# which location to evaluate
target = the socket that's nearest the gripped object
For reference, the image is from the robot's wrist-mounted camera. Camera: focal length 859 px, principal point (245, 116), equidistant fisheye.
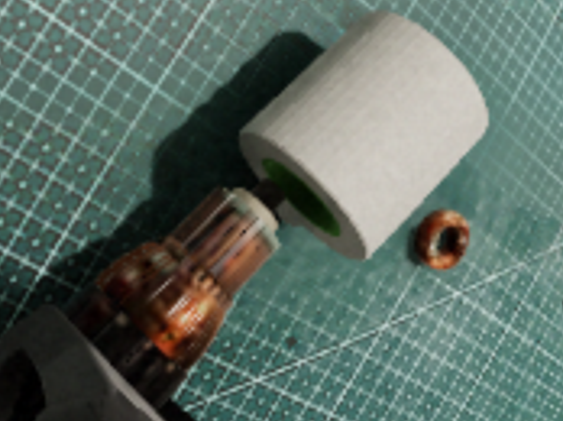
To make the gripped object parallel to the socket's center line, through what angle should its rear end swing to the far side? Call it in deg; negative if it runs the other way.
-0.9
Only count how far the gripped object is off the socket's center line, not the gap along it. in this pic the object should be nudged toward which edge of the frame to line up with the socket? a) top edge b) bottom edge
b
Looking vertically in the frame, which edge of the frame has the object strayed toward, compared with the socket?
The top edge
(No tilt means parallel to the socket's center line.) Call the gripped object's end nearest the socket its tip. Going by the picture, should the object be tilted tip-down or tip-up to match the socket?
tip-down
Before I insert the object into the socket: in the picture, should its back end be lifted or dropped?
Lifted
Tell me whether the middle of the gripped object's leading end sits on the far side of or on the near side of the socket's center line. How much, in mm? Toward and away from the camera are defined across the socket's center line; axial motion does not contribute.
Unclear from this view: probably between 1 mm to the near side and 12 mm to the far side. A closer look or another angle would help.
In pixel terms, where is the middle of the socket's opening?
(301, 198)
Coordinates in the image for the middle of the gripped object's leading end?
(276, 187)
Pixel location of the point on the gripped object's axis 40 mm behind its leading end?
(149, 316)
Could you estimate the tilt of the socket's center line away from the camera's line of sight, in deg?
76.3°
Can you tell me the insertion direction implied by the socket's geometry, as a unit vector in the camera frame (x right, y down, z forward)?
[0.70, -0.66, 0.26]
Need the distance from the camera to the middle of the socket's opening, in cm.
18.9 cm
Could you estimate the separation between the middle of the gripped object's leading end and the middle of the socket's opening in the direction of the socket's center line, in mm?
2 mm
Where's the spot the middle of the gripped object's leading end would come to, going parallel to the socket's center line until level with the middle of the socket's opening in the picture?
(280, 182)
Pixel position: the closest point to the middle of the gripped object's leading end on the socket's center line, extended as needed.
(296, 202)
